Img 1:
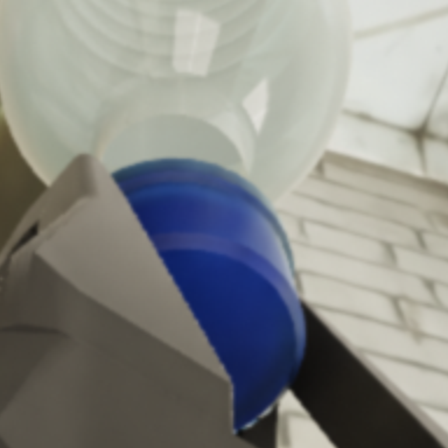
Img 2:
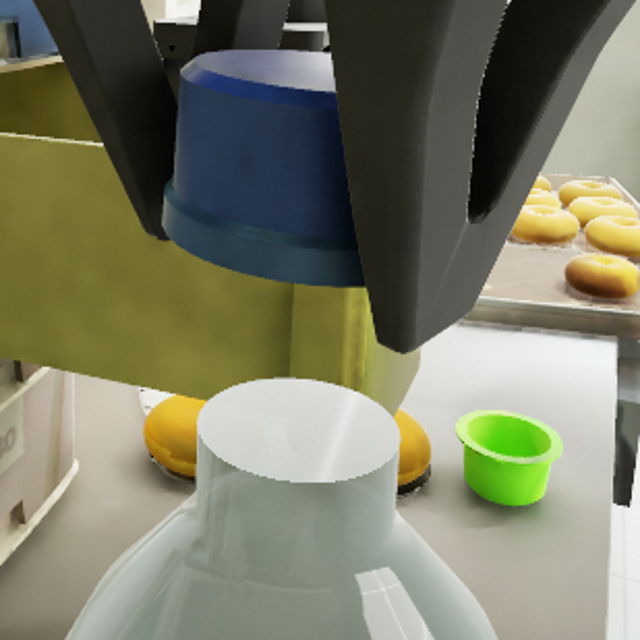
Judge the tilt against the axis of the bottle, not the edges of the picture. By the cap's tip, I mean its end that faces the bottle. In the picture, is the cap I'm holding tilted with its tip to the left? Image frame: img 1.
Yes
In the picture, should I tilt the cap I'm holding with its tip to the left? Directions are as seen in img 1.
No
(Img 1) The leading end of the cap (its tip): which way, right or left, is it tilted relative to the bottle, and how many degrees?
Left, 3°
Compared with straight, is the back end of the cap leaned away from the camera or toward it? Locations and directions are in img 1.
Away from the camera
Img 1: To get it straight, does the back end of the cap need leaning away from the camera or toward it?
Toward the camera
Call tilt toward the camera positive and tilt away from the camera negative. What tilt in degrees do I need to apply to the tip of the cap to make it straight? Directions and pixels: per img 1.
-2°
